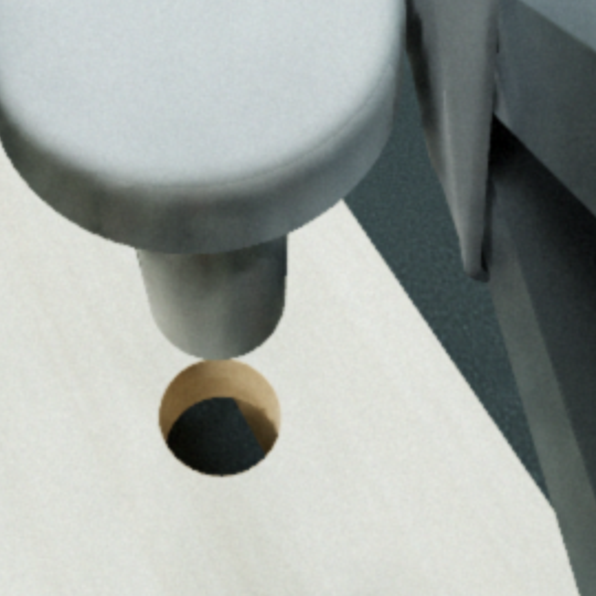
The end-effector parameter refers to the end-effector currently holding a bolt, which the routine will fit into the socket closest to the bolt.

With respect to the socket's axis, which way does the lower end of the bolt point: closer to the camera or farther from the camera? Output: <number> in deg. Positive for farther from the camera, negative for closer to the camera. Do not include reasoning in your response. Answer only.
3.0
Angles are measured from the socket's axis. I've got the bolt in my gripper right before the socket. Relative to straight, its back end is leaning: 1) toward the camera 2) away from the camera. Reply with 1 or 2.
1
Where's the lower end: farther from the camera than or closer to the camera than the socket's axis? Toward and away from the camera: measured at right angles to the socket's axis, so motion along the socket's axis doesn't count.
closer
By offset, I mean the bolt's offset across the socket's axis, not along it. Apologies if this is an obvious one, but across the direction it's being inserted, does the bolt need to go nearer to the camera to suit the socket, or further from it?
further
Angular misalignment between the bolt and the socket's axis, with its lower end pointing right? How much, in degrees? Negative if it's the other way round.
0.7
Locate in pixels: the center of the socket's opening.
(219, 415)
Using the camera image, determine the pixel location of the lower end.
(217, 295)
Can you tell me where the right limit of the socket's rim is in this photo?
(280, 412)
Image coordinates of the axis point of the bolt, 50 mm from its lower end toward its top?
(189, 30)
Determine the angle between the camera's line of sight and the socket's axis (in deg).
23.1 degrees
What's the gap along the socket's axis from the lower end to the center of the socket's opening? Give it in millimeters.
42.1 mm
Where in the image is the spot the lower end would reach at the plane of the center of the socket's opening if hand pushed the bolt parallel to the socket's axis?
(228, 453)
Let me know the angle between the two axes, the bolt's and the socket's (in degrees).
3.1 degrees
